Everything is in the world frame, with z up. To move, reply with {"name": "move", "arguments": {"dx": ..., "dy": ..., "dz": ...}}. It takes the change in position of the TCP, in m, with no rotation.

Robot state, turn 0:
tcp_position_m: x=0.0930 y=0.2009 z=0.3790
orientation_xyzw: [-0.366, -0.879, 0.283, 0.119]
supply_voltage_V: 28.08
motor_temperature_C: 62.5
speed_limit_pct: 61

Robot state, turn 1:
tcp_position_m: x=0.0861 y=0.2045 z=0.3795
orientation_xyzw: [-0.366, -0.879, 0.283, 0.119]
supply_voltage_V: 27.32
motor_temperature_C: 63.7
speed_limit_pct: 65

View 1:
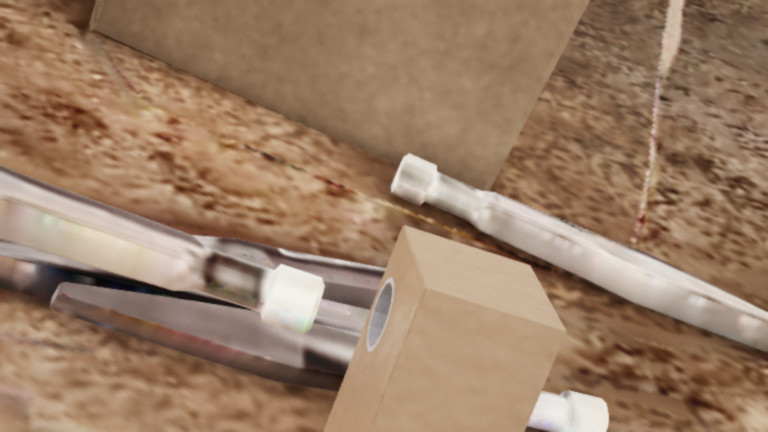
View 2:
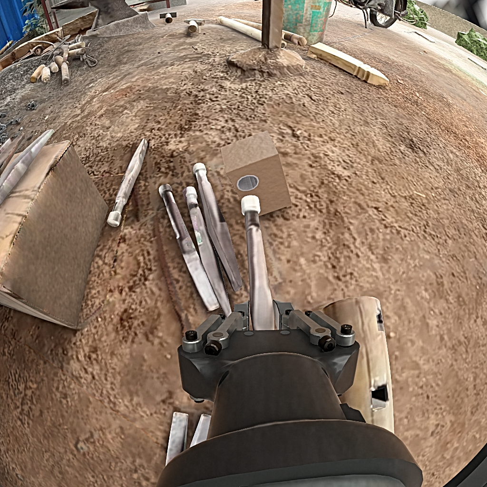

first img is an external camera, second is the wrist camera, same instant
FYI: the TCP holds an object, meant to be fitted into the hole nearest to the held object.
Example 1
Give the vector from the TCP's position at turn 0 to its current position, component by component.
x=-0.0069 y=0.0036 z=0.0005

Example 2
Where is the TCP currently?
x=0.0861 y=0.2045 z=0.3795

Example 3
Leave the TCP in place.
{"name": "move", "arguments": {"dx": 0.0000, "dy": 0.0000, "dz": 0.0000}}

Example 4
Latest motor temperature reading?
63.7 C
